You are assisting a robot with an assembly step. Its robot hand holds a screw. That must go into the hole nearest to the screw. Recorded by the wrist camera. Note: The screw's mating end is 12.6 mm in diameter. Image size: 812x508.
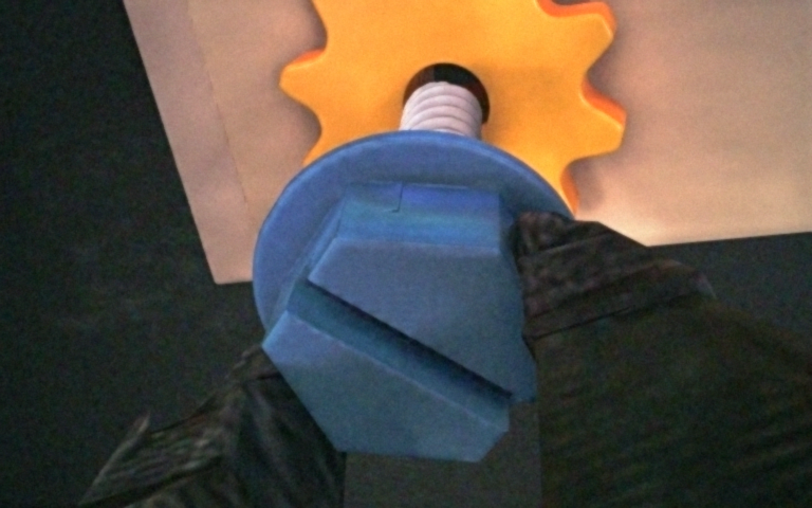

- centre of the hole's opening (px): (445, 107)
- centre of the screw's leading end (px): (438, 118)
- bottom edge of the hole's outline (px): (444, 149)
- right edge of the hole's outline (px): (489, 110)
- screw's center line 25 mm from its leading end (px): (428, 193)
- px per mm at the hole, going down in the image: 6.4
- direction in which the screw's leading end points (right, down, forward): [0.08, -0.50, 0.86]
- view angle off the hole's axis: 20 degrees
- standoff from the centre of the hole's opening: 0.0063 m
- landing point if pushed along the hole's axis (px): (447, 105)
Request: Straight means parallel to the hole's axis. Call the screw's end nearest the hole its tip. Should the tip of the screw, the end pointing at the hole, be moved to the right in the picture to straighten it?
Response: Yes
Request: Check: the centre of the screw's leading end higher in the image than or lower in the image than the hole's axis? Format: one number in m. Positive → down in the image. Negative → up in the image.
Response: -0.0002
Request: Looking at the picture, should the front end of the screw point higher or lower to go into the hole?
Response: lower
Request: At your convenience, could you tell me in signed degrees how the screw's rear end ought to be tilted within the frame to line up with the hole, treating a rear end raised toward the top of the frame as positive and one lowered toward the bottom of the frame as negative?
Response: +4°
